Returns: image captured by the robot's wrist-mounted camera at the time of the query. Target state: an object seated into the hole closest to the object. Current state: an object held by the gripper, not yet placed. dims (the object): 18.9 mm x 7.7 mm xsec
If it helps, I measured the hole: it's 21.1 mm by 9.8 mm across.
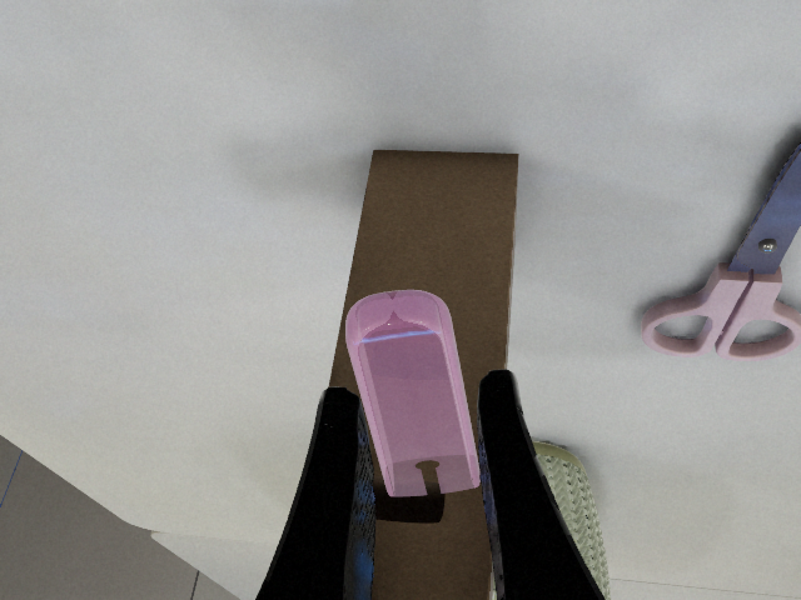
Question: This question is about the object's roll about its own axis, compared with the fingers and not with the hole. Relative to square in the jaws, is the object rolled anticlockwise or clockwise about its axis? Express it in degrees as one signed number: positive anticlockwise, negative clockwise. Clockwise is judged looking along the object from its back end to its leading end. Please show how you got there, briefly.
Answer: Across its leading end, its midline runs from (385,480) to (479,470)
Square in the fingers, that would run from (385,478) to (479,472)
So it's rolled about 3° anticlockwise
So: 3
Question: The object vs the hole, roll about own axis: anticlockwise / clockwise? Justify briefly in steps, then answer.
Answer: Across its leading end, its midline runs from (385,480) to (479,470)
Matched to the hole, that would run from (385,471) to (479,479)
So it's rolled about 12° anticlockwise
So: Anticlockwise
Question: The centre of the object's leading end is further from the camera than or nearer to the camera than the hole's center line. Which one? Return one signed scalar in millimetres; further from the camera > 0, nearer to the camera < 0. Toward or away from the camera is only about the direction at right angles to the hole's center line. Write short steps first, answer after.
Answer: Leading end at (432,475), hole at (396,499)
Gap along the axis ≈ 16.3 mm
Pushed straight in, it lands at (437,500)
Its miss has a component of 12.5 px nearer to the camera
Scale that way ≈ 4.5 px/mm
Offset = 12.5 / 4.5 = 2.8 mm
So: -2.8
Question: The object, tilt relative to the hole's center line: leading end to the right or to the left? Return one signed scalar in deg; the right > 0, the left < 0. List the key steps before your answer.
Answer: Leading end at (432,475)
50 mm back along its center line: (408,368)
If it were straight, that would be at (410,360)
The difference has a component of 3.8 px to the left
At about 6.85 px/mm, that's 3.8 / 6.85 = 0.6 mm
Its back end leans asin(0.6 / 50) = 1° that way, so its leading end points to the right
So: 1
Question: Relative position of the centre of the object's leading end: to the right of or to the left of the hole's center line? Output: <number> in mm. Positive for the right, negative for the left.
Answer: 8.5
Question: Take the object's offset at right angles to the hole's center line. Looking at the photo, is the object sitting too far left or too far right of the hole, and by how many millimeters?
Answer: Too far right, 8.5 mm
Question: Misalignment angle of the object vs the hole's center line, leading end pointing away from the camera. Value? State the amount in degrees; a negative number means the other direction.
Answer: 1
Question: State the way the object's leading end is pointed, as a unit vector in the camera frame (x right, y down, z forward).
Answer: [0.10, 0.50, 0.86]
